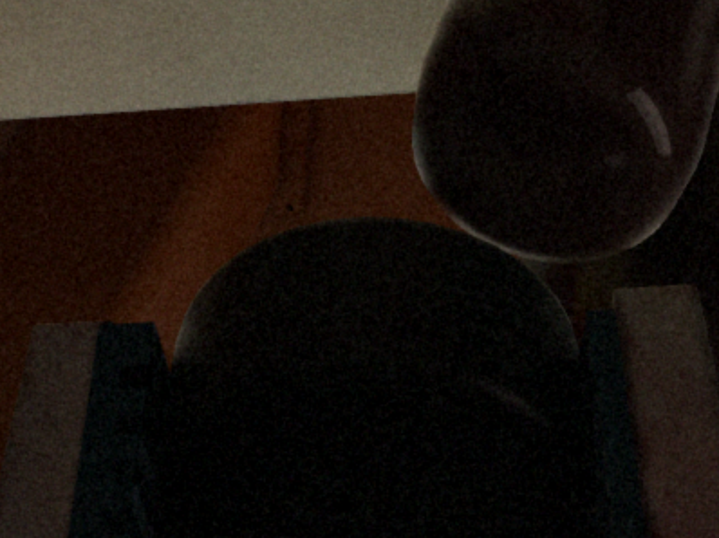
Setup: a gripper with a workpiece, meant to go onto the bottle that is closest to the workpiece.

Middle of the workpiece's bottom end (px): (377,365)
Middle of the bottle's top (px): (539,173)
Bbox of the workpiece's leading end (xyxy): [177, 212, 578, 493]
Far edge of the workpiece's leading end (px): (340,490)
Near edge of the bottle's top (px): (575,81)
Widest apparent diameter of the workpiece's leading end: 402 px
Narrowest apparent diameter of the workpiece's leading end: 281 px
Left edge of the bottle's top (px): (427,134)
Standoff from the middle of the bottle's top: 26.9 mm
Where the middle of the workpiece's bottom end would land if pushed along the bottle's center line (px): (458,158)
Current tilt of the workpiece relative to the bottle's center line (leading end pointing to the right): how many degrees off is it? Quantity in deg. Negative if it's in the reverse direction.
-13
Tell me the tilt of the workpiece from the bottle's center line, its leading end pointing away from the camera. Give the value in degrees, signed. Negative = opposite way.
3
